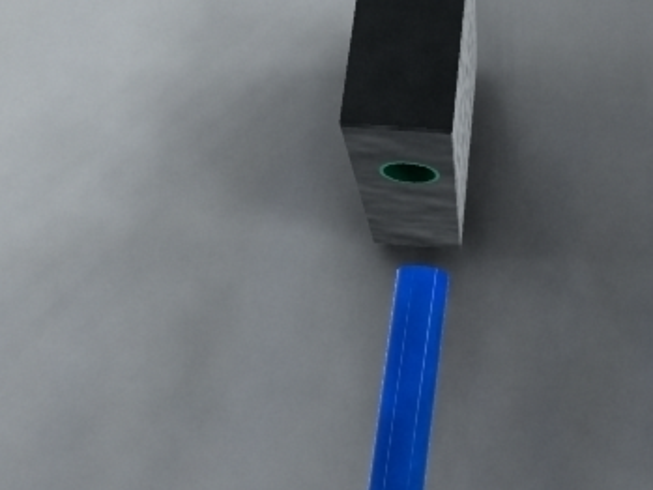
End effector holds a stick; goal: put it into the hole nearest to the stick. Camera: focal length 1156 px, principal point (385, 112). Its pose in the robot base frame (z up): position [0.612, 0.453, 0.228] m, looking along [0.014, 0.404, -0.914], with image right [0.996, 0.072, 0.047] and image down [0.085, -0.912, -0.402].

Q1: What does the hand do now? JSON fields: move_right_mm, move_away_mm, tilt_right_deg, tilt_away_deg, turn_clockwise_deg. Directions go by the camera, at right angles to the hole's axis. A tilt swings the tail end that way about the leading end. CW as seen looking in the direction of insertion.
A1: {"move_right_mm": -4.0, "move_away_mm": 11.6, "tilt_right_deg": 1, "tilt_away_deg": 0, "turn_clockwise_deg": 0}
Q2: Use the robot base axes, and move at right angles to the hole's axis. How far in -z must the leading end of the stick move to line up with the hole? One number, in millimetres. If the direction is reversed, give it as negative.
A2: 11.7
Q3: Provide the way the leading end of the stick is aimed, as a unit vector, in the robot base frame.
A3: [0.05, 1.00, 0.01]
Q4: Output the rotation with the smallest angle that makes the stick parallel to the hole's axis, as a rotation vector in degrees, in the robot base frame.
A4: [0, 0, 1]
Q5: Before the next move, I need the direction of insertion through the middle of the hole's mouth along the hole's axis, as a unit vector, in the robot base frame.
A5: [0.04, 1.00, 0.00]
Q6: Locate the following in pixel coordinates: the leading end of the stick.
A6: (423, 273)
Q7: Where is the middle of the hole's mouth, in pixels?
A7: (409, 173)
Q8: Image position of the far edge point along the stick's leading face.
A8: (422, 280)
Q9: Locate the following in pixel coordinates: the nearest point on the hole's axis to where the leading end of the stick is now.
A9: (396, 290)
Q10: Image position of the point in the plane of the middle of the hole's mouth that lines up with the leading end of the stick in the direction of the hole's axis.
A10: (435, 150)
